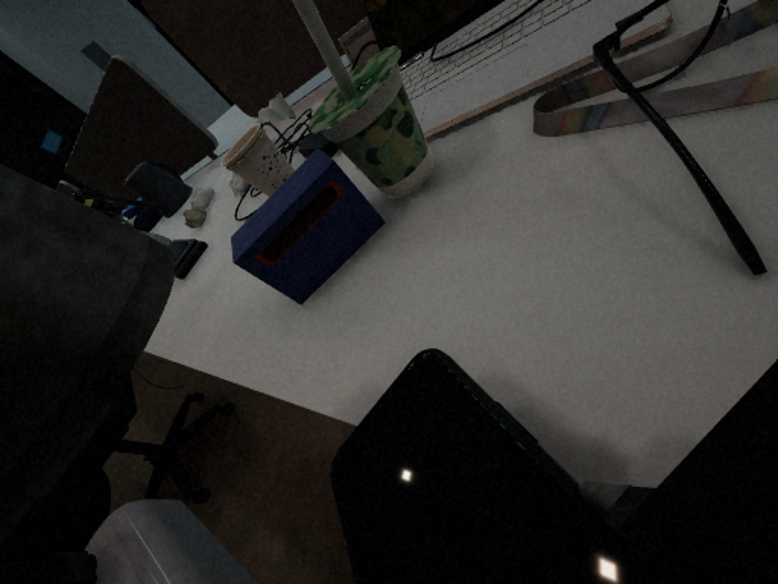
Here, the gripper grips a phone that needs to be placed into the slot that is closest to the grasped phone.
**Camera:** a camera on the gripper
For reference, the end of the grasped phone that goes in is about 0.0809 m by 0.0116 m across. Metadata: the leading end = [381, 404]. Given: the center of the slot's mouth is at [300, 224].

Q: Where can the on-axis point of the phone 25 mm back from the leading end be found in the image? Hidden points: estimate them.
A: [403, 445]

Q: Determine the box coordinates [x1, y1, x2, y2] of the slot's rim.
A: [261, 187, 338, 260]

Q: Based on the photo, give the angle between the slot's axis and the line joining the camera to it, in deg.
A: 24

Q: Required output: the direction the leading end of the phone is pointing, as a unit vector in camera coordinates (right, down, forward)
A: [-0.39, -0.37, 0.84]

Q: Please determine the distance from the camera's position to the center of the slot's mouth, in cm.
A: 26.6 cm

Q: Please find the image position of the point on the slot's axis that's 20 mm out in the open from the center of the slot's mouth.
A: [305, 233]

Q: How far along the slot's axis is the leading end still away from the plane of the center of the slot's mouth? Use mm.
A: Hard to tell at this size: about 143 to 170 mm. A closer look would settle it.

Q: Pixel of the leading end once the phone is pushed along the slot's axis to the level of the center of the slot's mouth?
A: [305, 254]

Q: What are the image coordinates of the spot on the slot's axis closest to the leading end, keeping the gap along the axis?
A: [380, 366]

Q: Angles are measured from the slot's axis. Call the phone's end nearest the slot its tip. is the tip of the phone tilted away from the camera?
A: yes

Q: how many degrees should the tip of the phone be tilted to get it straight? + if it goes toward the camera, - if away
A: +12°

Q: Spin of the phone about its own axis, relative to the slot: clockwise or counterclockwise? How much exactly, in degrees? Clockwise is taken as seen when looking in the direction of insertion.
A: 5 degrees counterclockwise

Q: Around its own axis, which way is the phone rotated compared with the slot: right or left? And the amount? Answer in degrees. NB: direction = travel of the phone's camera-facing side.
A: 5 degrees left

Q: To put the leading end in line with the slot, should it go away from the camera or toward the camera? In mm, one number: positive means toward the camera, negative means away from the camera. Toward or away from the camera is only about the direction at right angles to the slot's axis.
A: +27.4

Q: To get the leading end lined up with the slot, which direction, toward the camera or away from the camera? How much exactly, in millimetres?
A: 27.4 mm toward
